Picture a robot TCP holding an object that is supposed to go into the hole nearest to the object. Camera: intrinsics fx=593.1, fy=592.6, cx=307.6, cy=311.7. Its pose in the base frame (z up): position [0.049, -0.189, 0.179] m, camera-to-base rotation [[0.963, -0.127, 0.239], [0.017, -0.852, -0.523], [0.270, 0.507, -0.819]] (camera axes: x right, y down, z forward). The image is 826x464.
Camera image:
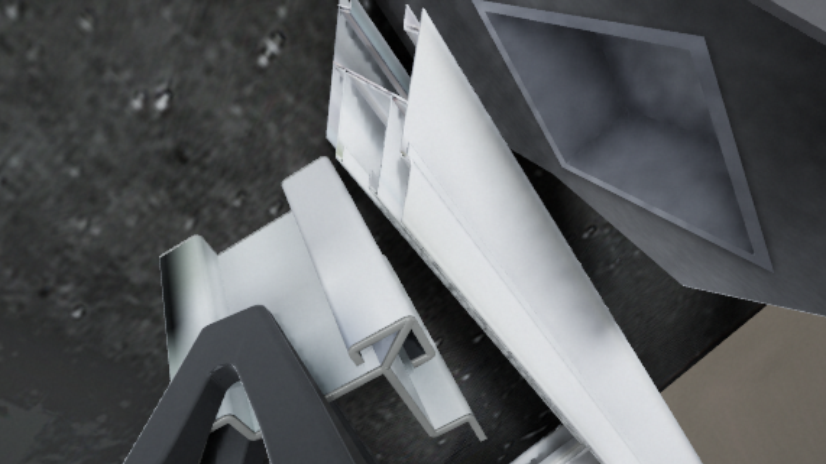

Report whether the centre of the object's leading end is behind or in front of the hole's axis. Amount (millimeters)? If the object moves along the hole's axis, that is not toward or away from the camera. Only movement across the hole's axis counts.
3 mm in front
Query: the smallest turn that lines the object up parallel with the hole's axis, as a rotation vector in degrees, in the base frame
[-5, 5, 9]
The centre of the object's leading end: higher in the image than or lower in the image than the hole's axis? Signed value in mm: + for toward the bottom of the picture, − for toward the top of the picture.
-1
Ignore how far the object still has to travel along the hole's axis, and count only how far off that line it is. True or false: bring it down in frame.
True
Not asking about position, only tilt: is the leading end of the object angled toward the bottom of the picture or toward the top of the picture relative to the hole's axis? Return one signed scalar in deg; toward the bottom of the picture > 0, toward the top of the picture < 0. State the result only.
12
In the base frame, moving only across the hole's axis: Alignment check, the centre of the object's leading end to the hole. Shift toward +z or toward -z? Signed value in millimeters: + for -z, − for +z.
1
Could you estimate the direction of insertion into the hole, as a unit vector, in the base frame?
[0.76, 0.65, 0.00]
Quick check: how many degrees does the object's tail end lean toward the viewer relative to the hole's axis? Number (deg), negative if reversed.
0
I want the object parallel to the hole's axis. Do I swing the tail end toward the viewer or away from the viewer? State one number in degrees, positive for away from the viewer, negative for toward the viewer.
0
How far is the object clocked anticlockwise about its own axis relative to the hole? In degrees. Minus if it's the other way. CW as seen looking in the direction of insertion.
-7
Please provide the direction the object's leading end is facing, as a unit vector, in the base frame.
[0.85, 0.52, 0.12]
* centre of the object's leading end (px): (404, 291)
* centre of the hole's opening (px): (609, 123)
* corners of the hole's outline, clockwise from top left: (484, 11), (689, 49), (755, 255), (565, 163)
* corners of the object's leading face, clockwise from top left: (326, 153), (398, 278), (487, 438), (414, 315)
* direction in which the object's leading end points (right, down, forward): [0.86, -0.49, -0.17]
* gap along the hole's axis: 57 mm
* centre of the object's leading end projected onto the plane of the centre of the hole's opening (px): (609, 115)
